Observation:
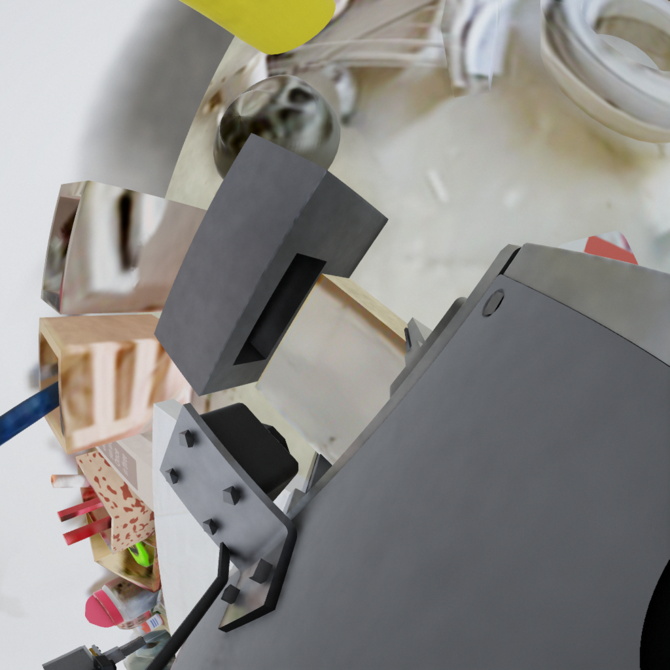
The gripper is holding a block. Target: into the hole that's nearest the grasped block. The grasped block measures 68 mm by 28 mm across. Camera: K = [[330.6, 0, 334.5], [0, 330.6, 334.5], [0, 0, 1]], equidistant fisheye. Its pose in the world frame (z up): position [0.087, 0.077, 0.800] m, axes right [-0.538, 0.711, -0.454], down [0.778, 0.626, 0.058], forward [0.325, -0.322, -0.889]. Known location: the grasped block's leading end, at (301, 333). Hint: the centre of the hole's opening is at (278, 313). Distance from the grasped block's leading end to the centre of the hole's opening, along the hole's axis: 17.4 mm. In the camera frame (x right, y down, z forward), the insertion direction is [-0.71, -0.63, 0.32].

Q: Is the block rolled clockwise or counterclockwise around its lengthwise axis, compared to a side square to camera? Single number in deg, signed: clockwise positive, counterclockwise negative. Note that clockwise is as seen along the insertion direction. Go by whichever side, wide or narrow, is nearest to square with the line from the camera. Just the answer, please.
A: -25

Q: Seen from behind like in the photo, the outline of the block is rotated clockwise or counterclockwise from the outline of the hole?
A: counterclockwise

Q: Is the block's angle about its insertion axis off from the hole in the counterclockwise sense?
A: Yes.

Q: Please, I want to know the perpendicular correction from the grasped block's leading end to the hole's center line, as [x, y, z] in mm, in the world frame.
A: [0.6, 0.0, -0.4]

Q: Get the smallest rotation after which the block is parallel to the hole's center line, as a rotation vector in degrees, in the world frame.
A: [-1, 0, 0]

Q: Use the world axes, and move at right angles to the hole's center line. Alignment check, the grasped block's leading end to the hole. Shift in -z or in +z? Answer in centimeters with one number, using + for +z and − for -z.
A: -0.04

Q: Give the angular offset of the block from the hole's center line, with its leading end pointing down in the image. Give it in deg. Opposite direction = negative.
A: 0
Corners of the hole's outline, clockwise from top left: (297, 253), (327, 261), (266, 359), (232, 365)
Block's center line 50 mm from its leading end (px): (375, 400)
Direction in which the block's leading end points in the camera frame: [-0.71, -0.62, 0.33]
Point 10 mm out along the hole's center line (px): (291, 324)
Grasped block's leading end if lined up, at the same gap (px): (301, 333)
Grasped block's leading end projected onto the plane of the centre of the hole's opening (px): (279, 312)
